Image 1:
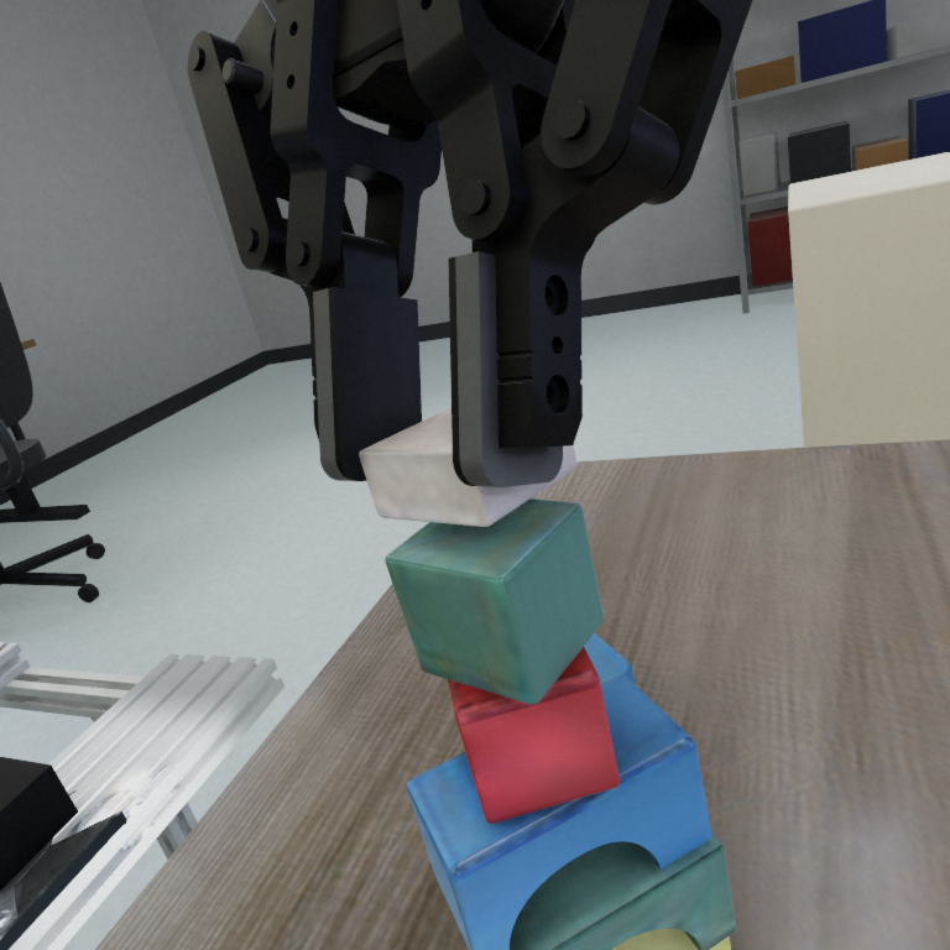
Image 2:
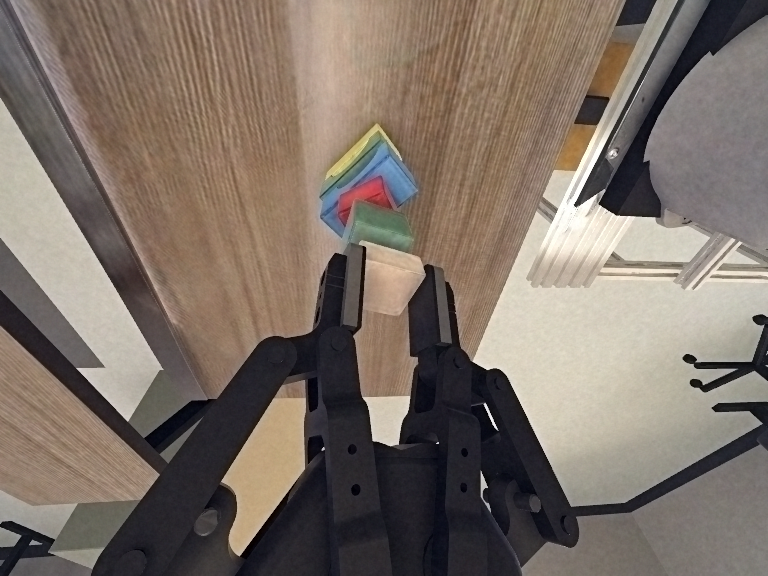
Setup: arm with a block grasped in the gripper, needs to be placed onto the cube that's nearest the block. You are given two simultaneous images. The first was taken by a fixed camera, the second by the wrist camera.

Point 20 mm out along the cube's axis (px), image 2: (378, 280)

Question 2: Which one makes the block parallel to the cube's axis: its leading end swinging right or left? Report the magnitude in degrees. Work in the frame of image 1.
1 degree left
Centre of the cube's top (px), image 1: (482, 528)
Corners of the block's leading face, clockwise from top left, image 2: (359, 238), (420, 256), (395, 297), (339, 284)
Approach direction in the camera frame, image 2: [-0.08, -0.62, 0.78]
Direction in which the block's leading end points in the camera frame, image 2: [-0.12, -0.68, 0.72]
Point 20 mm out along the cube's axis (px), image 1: (458, 435)
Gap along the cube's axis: 5 mm

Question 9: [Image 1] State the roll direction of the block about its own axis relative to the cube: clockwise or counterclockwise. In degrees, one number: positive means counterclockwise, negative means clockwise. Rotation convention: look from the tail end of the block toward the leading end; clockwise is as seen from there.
-3

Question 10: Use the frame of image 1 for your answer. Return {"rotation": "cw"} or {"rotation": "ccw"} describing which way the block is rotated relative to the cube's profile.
{"rotation": "cw"}
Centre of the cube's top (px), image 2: (375, 255)

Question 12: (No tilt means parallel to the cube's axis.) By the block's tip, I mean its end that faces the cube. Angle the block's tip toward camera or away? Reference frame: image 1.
away

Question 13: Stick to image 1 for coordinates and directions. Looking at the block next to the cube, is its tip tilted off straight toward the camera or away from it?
Its tip is tilted off toward the camera.
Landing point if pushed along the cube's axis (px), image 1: (483, 515)
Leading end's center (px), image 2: (379, 270)
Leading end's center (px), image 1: (478, 493)

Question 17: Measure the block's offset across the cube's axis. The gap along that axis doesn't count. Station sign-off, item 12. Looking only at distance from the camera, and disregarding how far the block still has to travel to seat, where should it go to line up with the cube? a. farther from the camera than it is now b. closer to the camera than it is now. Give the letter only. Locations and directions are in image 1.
b

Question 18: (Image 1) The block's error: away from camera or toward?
Away from the camera.
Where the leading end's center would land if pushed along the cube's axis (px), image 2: (378, 264)
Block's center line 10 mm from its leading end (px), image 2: (381, 284)

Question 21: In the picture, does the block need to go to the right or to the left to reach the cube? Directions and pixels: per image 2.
It needs to go to the left.

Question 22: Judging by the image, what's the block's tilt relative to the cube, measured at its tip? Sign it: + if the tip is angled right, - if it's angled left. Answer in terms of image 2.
-2°

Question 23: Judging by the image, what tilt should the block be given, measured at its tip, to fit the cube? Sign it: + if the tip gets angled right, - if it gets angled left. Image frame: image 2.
2°
